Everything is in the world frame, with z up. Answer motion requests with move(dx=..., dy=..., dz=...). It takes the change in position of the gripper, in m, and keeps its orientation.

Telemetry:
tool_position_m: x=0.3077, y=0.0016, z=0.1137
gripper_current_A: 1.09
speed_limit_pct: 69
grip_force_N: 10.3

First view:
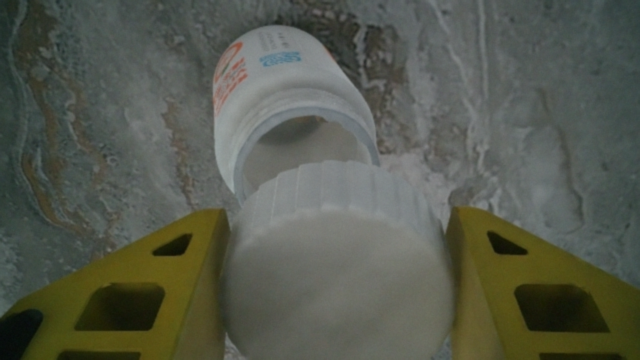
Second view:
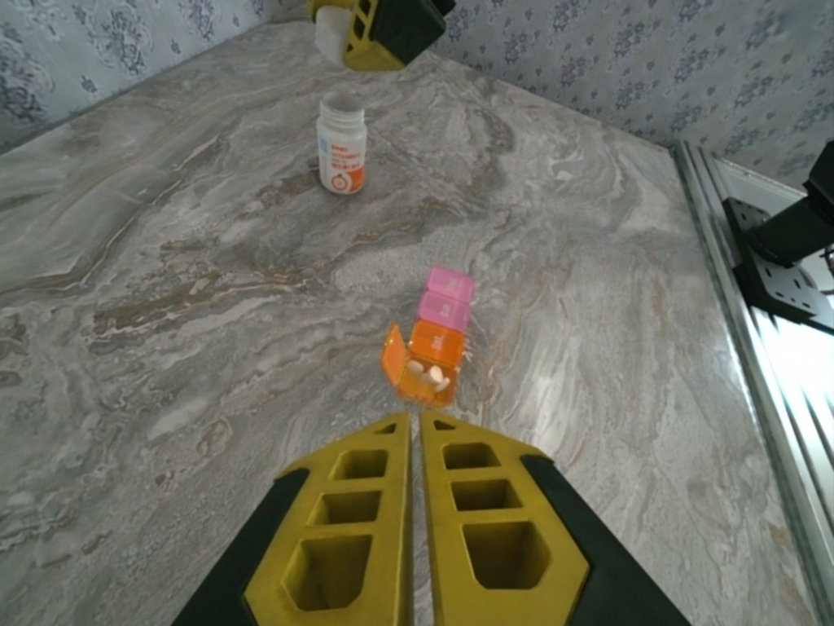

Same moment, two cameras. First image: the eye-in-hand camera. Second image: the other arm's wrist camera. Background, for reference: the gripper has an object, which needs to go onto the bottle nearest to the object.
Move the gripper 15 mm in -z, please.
move(dx=0.0000, dy=0.0000, dz=-0.0150)
